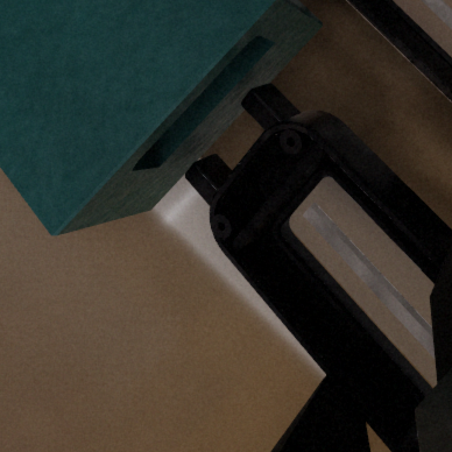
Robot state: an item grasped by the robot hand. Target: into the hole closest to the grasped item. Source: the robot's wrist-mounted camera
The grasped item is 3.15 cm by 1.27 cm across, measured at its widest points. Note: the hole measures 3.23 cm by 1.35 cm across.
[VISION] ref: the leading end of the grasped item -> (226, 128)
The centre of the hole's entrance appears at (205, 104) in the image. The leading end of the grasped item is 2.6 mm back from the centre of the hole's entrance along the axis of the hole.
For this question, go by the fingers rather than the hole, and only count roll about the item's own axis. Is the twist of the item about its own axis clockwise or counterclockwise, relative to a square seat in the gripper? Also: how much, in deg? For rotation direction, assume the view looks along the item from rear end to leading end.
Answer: counterclockwise, 11°
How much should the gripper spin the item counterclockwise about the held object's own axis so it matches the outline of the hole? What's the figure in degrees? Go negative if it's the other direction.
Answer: -17
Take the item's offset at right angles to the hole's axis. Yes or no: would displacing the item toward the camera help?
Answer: Yes
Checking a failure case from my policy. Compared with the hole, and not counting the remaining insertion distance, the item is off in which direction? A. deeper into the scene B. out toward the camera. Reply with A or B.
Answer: A
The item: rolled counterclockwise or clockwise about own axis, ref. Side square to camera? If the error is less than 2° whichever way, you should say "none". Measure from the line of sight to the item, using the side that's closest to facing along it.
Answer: counterclockwise
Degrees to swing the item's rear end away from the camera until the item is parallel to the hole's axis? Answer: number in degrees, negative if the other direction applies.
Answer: +1
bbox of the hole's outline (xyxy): [128, 34, 275, 171]
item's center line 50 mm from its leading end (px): (421, 339)
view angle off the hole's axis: 75°
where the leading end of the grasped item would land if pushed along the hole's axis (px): (217, 118)
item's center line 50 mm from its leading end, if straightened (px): (419, 339)
